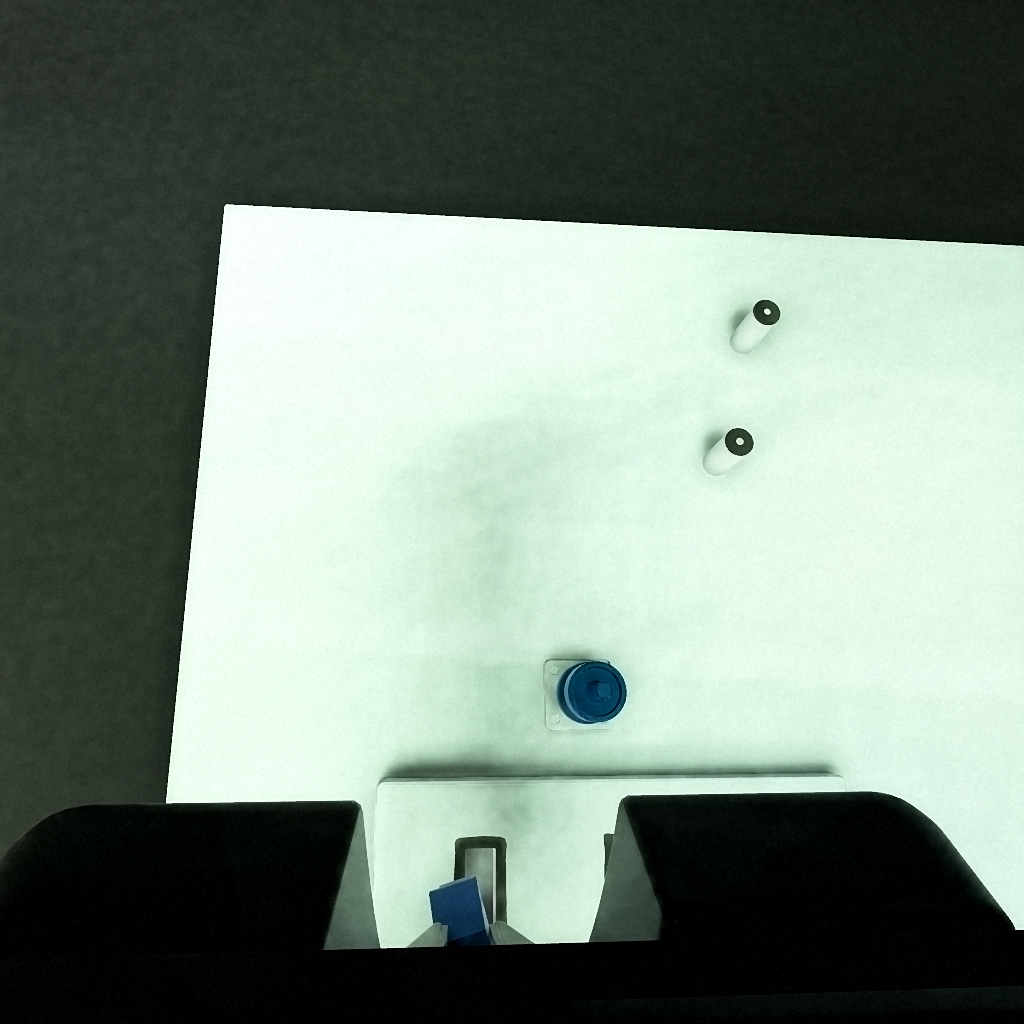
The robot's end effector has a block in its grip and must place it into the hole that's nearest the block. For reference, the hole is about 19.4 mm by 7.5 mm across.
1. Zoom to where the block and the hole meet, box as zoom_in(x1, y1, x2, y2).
zoom_in(330, 770, 530, 970)
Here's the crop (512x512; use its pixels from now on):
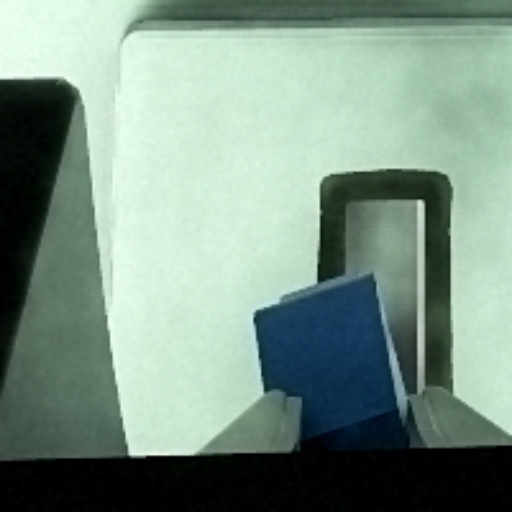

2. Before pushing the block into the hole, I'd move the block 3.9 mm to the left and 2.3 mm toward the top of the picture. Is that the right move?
Not yet. That move goes the wrong way. Twist the block 16° clockwise, as seen from its rear end. Move the block 3.9 mm to the right and 2.3 mm toward the top of the picture. Then guide it straight in.
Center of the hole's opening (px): [384, 314]
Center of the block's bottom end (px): [349, 402]
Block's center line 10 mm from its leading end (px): [351, 437]
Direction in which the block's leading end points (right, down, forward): [-0.07, 0.24, 0.97]

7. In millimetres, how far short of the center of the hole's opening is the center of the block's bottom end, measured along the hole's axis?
Unclear from nearly end-on: about 1 to 23 mm. A side view would help.
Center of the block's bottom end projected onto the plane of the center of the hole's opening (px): [341, 343]
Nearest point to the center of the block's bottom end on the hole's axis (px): [398, 369]
